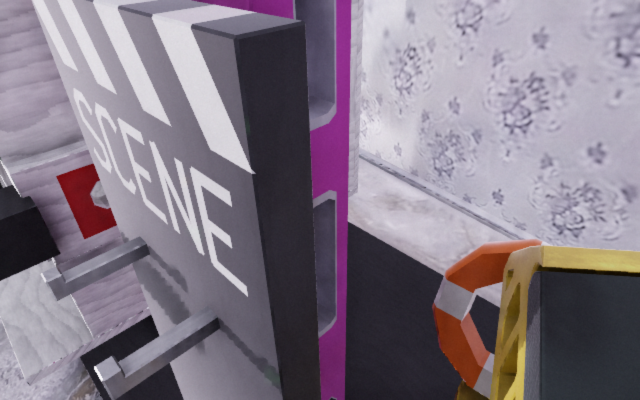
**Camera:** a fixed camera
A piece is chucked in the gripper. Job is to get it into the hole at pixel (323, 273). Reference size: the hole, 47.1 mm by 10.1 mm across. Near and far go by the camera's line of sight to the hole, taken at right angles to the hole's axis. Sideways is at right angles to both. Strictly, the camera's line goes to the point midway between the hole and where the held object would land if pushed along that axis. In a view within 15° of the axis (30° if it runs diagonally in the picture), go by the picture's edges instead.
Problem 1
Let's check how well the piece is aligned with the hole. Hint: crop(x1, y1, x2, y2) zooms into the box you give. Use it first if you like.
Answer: crop(260, 80, 530, 350)
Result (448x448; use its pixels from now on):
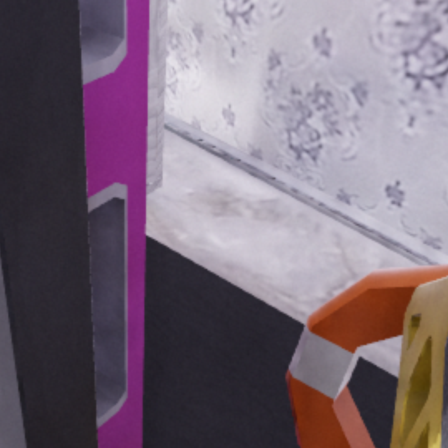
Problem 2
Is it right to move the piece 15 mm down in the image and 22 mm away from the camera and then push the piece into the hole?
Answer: No. That move goes the wrong way. Swing the piece's back end 3.3° down in the image and 7.4° towards the camera, pivoting on its leading end. Twist it 20.3° counterclockwise, as seen from its back end. Shift the piece 15 mm down in the image and 22 mm towards the camera. Then push it straight in.
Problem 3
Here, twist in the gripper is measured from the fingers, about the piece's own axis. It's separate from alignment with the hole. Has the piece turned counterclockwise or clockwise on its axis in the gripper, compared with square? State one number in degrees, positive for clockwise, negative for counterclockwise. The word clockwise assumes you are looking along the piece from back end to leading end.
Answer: 19.8
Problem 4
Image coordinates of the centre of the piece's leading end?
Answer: (301, 341)
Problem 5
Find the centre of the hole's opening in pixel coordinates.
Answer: (104, 320)
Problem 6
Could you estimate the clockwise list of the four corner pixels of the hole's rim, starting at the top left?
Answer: (76, 219), (124, 191), (125, 396), (87, 428)
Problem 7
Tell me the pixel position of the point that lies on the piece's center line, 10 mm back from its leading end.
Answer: (357, 370)
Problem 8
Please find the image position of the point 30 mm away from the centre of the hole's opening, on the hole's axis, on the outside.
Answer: (255, 423)
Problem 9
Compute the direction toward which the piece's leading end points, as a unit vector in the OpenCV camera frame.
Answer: [-0.79, -0.38, 0.48]
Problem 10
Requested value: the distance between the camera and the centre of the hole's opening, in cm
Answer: 11.6 cm
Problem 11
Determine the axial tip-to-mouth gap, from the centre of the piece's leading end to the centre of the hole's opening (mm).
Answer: 23
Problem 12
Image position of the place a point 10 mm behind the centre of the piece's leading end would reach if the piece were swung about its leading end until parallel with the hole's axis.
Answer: (354, 372)
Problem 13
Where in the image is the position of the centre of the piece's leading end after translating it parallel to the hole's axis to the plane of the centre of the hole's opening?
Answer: (196, 281)
